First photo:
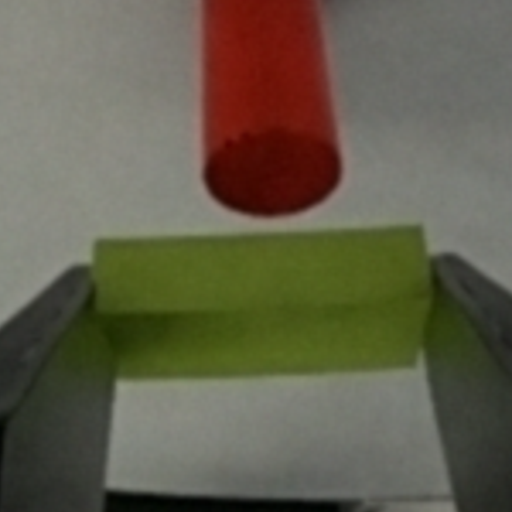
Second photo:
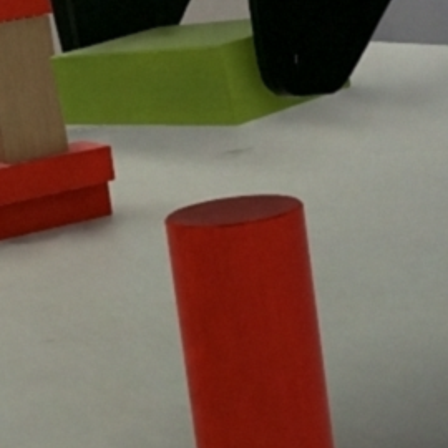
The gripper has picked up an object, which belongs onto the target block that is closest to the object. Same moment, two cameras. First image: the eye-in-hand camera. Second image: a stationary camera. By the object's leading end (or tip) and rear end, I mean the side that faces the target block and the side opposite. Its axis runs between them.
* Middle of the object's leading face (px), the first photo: [261, 273]
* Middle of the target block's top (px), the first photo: [273, 177]
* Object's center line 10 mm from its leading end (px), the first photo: [263, 328]
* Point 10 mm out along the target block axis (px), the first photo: [276, 223]
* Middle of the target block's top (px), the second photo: [233, 209]
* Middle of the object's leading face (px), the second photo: [200, 107]
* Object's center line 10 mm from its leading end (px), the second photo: [188, 52]
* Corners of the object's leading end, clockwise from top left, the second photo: [64, 125], [170, 92], [352, 87], [237, 126]
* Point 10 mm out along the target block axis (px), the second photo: [225, 153]
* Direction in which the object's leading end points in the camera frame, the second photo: [0.21, 0.97, 0.13]
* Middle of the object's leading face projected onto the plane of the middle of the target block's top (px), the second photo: [214, 210]
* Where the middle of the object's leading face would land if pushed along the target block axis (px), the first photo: [255, 184]
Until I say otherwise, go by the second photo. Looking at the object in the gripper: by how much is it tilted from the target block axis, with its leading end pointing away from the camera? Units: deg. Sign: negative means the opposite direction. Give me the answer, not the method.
1
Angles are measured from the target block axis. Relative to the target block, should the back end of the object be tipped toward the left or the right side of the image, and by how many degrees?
Toward the right side, 4 degrees
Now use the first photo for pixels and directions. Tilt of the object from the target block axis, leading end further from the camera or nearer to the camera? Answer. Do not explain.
Nearer
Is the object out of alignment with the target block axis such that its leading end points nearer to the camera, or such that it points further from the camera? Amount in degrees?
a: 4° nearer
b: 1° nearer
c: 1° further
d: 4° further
a
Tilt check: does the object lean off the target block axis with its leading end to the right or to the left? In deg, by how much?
Right, 1°
